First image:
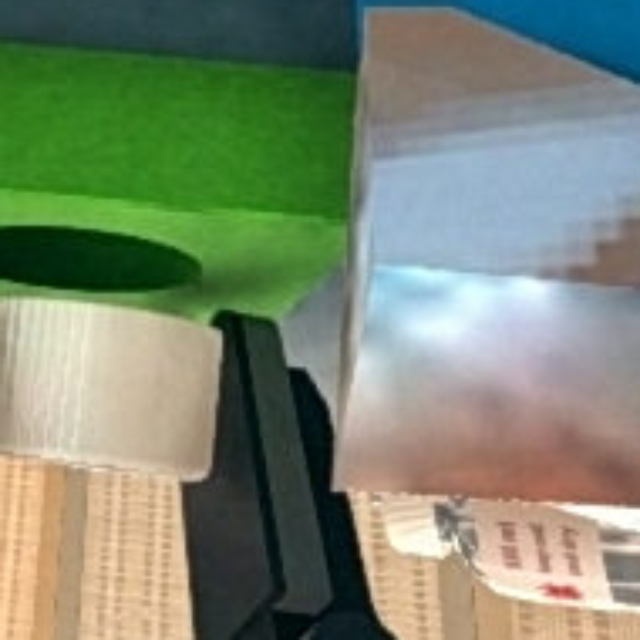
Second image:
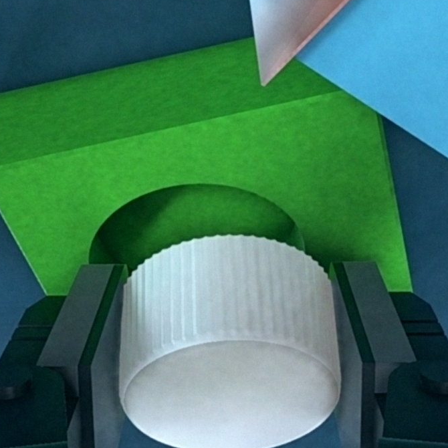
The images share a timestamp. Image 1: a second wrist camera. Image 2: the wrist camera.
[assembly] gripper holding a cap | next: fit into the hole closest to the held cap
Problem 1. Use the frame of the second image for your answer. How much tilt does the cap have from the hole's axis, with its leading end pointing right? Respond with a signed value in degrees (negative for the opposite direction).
1
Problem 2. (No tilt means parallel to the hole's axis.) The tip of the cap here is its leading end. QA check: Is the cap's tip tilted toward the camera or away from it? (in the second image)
The tip is tilted 4° toward the camera.
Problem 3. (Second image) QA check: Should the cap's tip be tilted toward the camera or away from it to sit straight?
The tip should be tilted 4° away from the camera.
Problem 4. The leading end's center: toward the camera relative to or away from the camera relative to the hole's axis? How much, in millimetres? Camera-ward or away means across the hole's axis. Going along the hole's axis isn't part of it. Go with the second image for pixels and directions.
Away, 2.2 mm
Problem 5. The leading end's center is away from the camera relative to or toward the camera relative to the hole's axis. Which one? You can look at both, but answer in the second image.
Away
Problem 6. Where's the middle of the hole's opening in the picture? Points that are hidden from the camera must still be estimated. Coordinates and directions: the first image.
x=71, y=262
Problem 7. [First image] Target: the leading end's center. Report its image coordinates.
x=95, y=319
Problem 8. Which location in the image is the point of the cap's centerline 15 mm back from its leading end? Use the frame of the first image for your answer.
x=82, y=442
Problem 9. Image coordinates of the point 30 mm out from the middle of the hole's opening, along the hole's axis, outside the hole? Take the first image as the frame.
x=51, y=513
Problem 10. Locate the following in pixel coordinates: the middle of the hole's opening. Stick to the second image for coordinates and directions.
x=197, y=262
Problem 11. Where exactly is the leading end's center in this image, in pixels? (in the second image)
x=227, y=301
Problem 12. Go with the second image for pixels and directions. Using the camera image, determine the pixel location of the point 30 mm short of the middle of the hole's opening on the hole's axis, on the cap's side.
x=204, y=428
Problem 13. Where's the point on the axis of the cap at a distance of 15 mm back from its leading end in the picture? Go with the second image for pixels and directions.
x=231, y=386
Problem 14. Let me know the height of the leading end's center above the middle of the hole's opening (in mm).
6.5 mm
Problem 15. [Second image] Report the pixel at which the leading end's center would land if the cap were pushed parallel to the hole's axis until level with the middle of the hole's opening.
x=225, y=269
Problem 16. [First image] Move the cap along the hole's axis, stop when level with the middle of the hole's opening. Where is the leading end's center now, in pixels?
x=98, y=270
